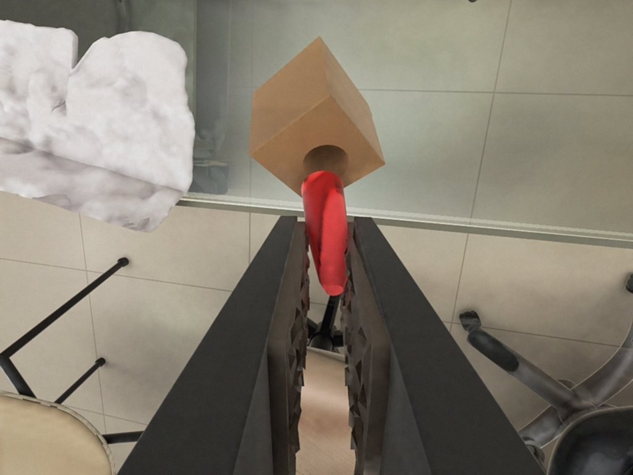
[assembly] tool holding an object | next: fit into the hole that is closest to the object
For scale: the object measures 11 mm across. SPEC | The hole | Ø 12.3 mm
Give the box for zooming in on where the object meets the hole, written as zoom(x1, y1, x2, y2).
zoom(160, 120, 390, 350)
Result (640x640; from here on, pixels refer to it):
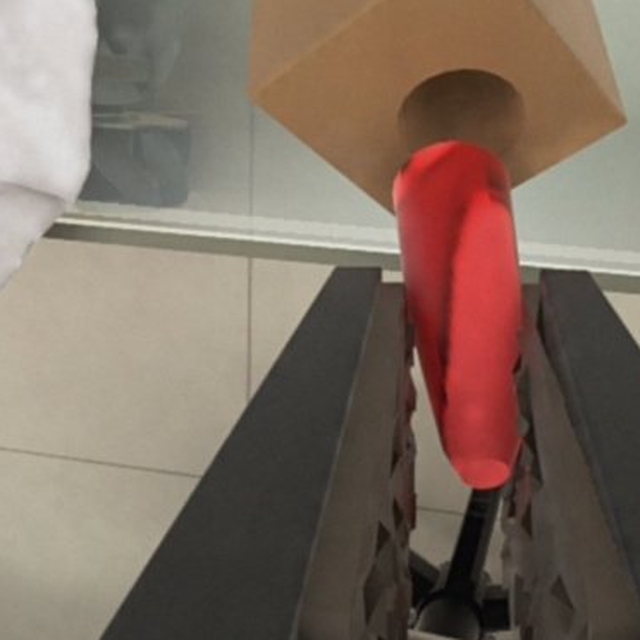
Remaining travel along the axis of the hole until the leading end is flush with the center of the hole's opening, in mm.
6 mm
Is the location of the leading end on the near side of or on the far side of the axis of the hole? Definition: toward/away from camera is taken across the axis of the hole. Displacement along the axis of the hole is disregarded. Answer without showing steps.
far side
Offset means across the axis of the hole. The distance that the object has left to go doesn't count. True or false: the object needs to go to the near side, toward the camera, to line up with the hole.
True
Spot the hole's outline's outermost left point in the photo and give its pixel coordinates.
x=396, y=130
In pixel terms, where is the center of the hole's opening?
x=461, y=122
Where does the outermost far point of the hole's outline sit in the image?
x=466, y=169
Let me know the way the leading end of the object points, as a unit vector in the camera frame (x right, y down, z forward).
[-0.06, -0.72, 0.70]
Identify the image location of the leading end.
x=451, y=191
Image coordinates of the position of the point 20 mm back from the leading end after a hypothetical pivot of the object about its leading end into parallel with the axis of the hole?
x=471, y=367
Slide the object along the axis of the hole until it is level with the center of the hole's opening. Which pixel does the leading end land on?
x=447, y=148
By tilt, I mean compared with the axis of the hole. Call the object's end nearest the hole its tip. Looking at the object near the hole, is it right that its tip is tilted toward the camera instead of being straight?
No
